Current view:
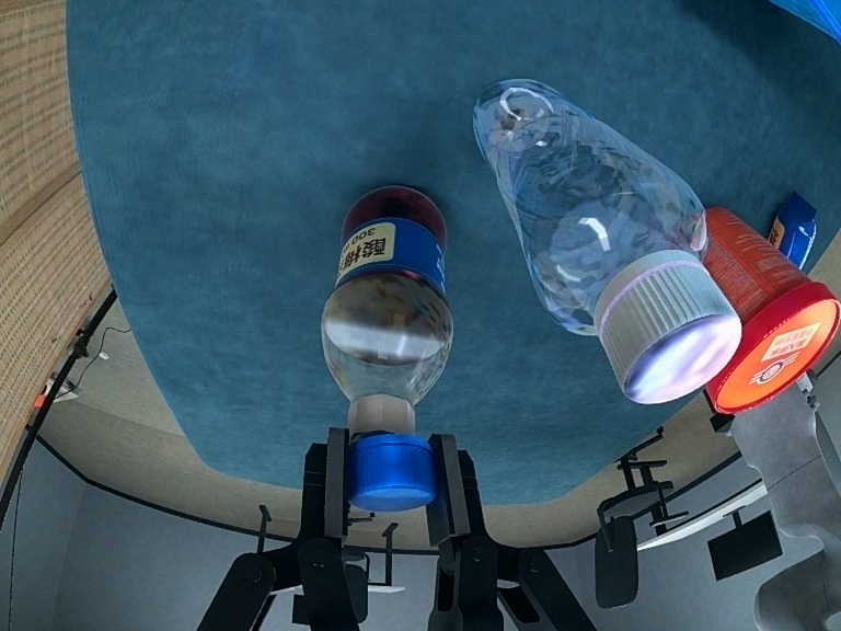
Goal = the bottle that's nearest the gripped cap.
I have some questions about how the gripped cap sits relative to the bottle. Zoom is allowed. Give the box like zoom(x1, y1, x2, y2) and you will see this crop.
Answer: zoom(310, 410, 450, 550)
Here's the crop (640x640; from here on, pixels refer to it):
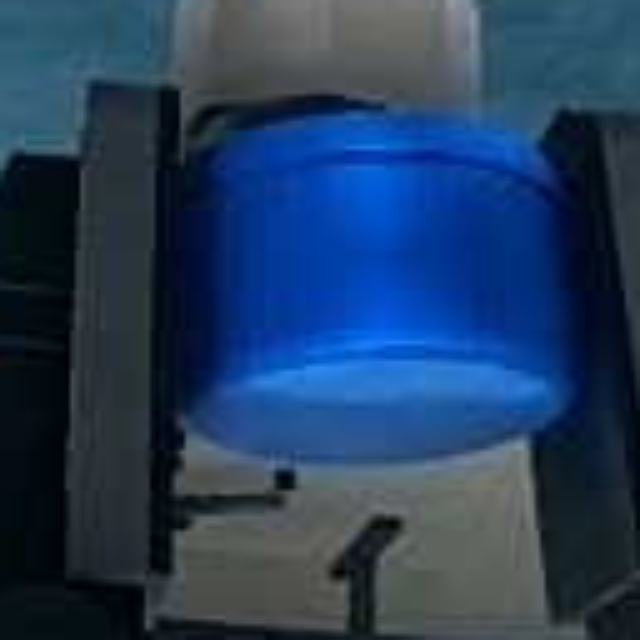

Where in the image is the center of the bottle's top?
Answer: (319, 164)

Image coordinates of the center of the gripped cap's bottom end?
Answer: (358, 200)

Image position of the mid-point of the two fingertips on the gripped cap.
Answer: (359, 221)

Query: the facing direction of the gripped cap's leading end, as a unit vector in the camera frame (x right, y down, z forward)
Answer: [-0.10, -0.70, 0.71]

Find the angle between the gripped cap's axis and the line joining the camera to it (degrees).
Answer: 65

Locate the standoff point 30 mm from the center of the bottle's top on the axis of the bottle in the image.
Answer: (303, 529)

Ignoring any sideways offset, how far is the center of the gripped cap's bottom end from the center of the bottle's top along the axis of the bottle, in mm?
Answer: 4.1 mm

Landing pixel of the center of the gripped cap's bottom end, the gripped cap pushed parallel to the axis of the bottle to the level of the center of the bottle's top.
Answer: (360, 153)

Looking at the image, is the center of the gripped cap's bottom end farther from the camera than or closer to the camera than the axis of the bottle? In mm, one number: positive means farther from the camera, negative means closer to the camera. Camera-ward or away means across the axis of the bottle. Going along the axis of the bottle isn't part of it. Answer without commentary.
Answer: -2.5

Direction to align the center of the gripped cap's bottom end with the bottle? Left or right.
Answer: Left

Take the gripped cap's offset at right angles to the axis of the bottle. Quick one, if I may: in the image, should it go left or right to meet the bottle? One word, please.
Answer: left

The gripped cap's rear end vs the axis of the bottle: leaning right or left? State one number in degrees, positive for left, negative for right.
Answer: -5

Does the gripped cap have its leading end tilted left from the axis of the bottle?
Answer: Yes

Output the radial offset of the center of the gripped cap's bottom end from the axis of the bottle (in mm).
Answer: 4.1
